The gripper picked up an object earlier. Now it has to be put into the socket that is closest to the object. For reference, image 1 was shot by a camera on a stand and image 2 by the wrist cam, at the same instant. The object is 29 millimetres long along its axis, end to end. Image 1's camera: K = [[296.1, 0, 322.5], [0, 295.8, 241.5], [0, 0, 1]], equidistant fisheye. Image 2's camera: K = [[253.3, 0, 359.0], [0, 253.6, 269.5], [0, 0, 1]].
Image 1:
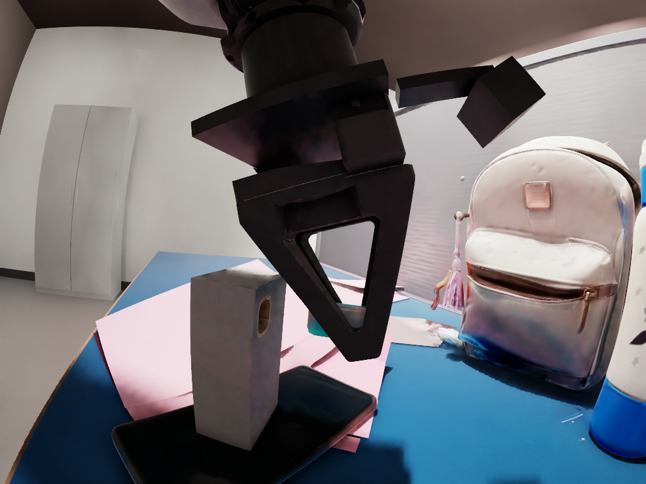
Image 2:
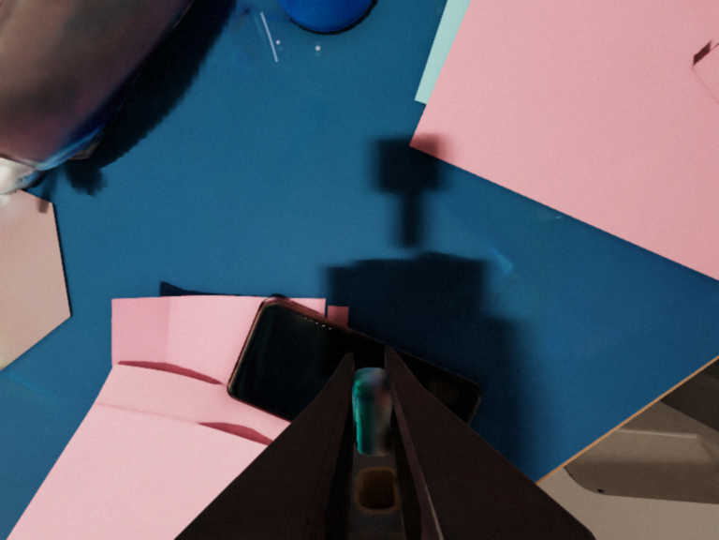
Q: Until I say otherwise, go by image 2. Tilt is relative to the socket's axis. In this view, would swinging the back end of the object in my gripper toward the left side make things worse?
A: No
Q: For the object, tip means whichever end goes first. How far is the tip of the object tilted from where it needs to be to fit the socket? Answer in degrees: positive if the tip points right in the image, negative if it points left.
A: -3°
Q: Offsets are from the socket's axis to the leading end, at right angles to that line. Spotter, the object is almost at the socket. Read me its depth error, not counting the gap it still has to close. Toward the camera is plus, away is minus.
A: +4 mm
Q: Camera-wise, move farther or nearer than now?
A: Farther
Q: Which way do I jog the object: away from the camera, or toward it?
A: away
